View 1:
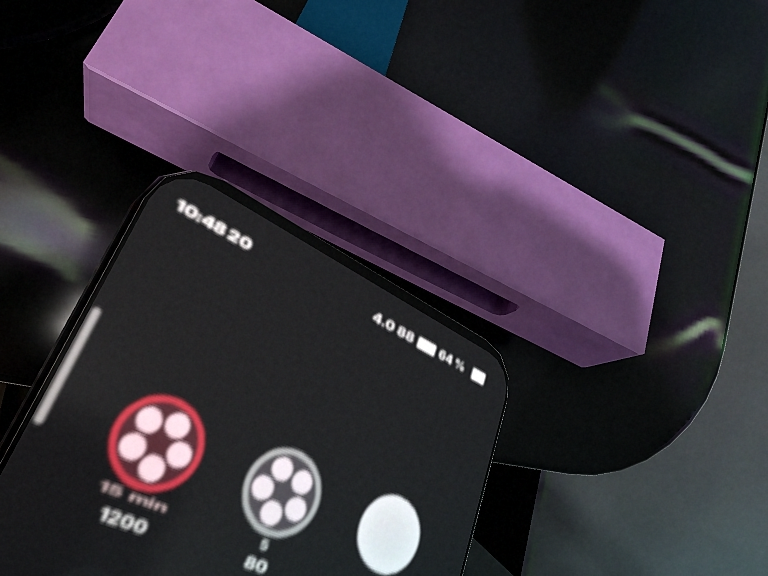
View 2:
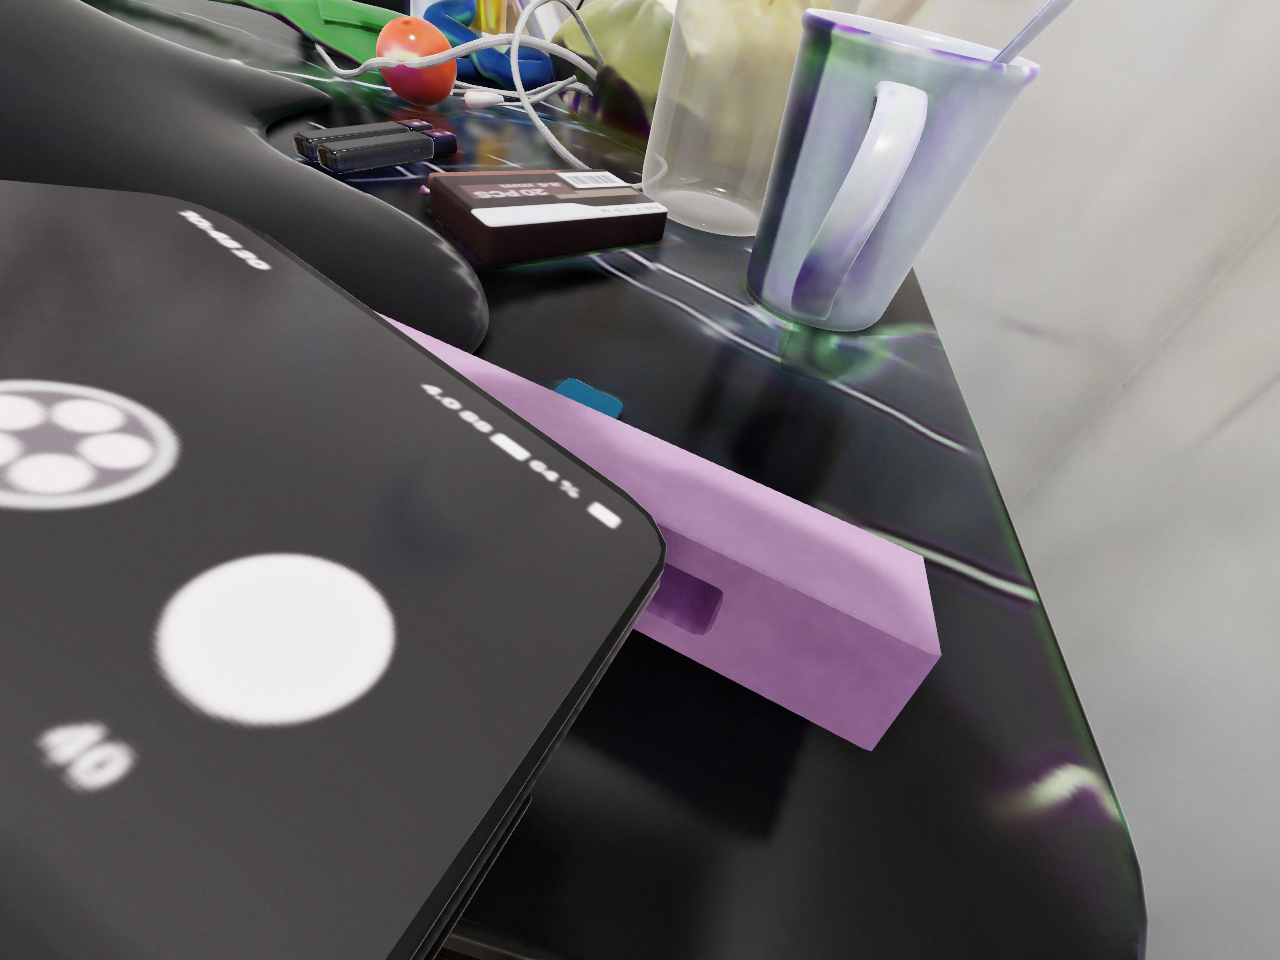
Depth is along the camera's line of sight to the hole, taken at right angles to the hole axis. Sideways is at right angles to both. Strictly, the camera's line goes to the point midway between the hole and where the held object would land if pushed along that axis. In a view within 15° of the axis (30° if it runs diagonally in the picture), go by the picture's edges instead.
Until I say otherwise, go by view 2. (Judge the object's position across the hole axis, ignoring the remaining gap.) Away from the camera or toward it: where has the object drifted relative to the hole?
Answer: Toward it
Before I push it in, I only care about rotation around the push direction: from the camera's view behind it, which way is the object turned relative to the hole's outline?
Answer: Clockwise
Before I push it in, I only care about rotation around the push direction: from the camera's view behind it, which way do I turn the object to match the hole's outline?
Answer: Counterclockwise
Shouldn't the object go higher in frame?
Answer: No
